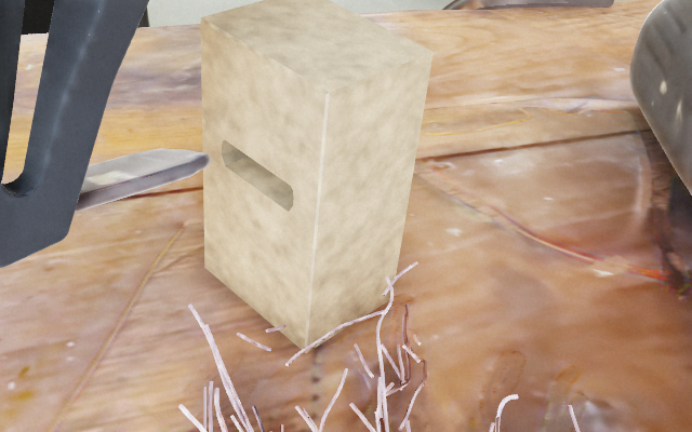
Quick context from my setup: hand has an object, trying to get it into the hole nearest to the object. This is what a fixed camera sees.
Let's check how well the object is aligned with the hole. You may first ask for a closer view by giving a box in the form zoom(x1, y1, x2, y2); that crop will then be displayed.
zoom(50, 0, 340, 290)
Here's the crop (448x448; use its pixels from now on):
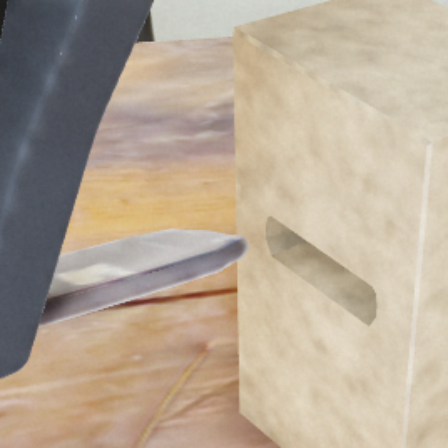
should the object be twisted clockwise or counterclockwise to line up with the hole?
clockwise
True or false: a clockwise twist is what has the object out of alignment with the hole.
False
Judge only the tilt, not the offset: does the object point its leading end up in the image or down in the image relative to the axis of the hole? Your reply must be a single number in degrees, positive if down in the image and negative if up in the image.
5
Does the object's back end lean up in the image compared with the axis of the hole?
Yes
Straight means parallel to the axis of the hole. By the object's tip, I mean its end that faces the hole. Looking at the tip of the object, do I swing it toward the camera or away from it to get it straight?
Toward
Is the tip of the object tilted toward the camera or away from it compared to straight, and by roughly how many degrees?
Away from the camera, 4°
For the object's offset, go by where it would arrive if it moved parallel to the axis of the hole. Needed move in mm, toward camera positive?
-8.1 mm
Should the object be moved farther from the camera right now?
Yes
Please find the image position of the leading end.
(222, 240)
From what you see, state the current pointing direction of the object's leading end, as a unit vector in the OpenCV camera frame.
[0.70, -0.28, 0.66]
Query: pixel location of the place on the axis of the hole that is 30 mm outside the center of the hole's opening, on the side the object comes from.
(163, 338)
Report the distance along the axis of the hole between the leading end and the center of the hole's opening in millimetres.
18.7 mm
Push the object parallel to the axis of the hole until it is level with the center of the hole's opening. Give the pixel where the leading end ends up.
(319, 202)
